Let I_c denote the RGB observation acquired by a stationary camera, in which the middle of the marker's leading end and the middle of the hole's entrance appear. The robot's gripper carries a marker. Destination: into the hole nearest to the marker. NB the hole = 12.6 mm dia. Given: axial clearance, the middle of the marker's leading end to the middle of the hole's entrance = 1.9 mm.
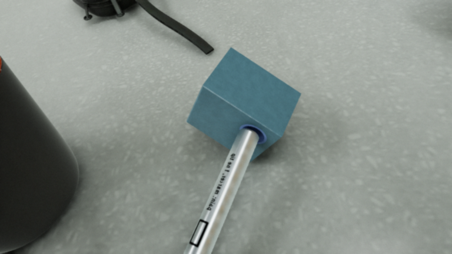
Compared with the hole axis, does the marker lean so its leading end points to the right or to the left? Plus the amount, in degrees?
Left, 4 deg
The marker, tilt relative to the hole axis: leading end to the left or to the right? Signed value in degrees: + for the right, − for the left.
-4
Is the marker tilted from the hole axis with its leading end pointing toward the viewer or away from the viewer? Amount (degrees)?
Toward, 10 deg
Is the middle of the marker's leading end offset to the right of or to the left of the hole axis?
Left
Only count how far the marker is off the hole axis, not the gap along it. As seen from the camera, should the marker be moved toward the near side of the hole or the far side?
far
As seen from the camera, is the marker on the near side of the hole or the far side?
near
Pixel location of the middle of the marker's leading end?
(249, 133)
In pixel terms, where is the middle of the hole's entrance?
(252, 134)
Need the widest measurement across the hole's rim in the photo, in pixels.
24 px
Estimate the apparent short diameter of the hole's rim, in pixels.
13 px
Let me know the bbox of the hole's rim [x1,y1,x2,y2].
[241, 126, 264, 142]
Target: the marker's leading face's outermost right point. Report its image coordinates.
(259, 137)
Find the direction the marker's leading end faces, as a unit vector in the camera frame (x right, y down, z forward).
[0.40, -0.83, 0.39]
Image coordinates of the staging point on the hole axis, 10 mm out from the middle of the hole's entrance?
(245, 149)
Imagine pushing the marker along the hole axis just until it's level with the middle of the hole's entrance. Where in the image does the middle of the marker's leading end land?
(251, 130)
